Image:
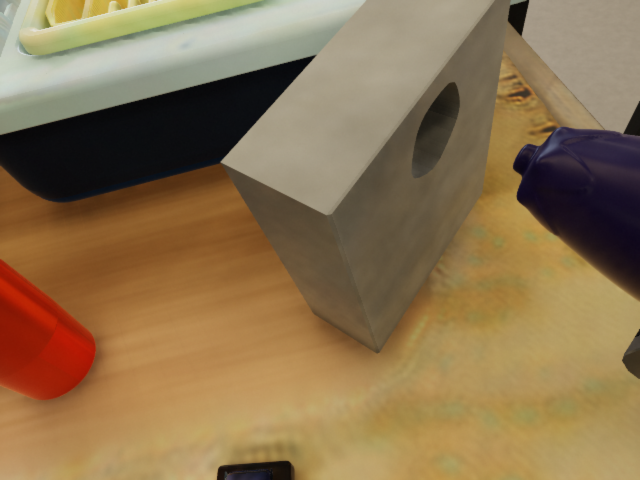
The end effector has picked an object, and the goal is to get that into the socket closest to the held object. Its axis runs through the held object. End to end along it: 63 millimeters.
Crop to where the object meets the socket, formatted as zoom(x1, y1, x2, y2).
zoom(310, 0, 640, 330)
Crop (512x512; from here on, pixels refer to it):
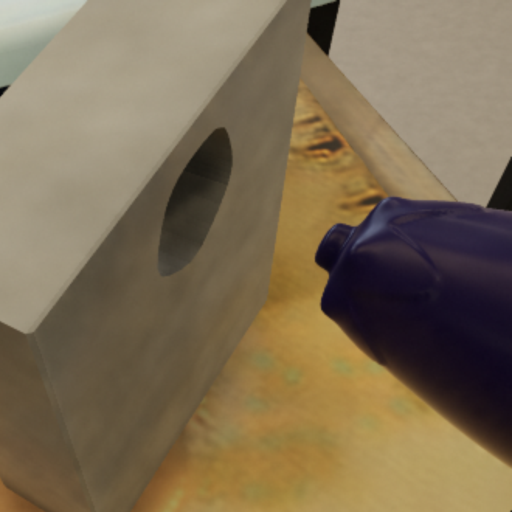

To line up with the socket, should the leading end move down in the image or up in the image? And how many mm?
Down, 1.4 mm

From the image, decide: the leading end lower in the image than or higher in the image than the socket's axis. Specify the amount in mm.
Higher, 1.4 mm

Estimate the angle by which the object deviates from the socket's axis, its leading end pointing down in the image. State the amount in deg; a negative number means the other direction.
-5

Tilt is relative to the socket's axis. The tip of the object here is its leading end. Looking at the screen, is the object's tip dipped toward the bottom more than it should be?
No

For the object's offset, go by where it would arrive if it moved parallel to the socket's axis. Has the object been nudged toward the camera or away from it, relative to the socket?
Toward it

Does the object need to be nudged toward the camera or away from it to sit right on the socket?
Away from it

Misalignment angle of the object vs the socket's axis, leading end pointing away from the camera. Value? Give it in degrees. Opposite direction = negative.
-4

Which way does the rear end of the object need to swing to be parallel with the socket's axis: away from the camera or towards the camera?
Towards
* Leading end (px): x=321, y=240
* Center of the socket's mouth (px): x=196, y=206
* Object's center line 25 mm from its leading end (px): x=486, y=314
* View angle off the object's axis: 85°
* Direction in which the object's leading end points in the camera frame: [-0.80, -0.49, 0.35]
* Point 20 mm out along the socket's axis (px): x=309, y=246

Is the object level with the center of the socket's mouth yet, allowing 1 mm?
No
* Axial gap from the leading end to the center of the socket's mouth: 21.5 mm
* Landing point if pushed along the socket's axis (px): x=196, y=197
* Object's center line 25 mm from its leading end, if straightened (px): x=496, y=301
